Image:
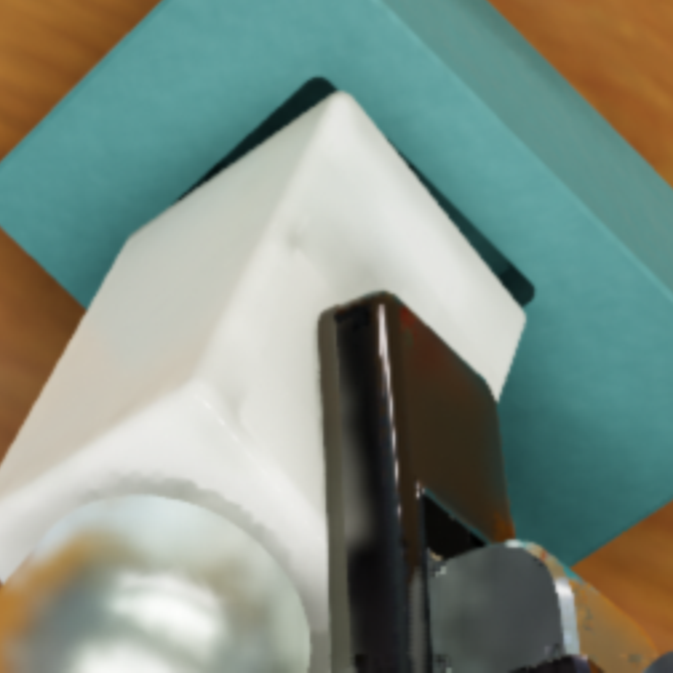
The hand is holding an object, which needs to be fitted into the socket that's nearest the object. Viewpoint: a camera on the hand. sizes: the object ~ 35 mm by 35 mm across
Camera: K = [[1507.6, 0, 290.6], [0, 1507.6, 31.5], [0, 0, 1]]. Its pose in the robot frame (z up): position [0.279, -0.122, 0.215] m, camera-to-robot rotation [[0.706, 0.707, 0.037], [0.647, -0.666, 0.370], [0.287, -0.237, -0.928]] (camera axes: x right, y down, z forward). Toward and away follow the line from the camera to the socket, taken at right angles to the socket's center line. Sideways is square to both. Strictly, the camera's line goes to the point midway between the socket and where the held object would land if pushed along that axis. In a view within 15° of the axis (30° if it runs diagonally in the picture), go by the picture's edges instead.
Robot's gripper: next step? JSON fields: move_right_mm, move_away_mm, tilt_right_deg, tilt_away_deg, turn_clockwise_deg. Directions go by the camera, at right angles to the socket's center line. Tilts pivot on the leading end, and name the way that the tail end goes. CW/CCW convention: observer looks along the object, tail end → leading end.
{"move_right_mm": -0.2, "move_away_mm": 0.1, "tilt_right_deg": 1, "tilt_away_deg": 1, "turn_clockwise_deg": -7}
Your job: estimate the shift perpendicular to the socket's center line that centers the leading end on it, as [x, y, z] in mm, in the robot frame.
[-0.2, -0.1, -0.1]
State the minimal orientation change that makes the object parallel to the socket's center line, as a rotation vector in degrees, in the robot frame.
[0, 1, 1]
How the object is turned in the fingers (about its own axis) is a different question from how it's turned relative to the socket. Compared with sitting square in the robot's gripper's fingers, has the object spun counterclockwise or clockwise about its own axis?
counterclockwise
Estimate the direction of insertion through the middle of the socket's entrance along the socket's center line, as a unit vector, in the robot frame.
[-0.04, 0.70, -0.71]
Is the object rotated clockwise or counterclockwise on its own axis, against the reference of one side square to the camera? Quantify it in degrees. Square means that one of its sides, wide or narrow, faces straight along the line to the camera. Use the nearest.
clockwise, 29 degrees
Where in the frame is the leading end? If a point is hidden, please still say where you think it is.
(323, 275)
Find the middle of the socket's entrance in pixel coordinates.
(322, 273)
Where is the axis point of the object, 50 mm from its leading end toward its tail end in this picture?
(204, 537)
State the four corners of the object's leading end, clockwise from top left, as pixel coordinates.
(124, 236), (345, 82), (532, 317), (303, 452)
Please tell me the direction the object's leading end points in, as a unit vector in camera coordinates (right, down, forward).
[0.23, -0.31, 0.92]
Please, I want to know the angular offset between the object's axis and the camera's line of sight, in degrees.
30 degrees
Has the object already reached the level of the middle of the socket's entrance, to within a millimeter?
yes
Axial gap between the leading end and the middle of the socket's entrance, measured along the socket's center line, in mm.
0.6 mm
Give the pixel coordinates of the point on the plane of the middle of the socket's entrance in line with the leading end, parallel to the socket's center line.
(324, 273)
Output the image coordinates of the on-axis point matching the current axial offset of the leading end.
(321, 275)
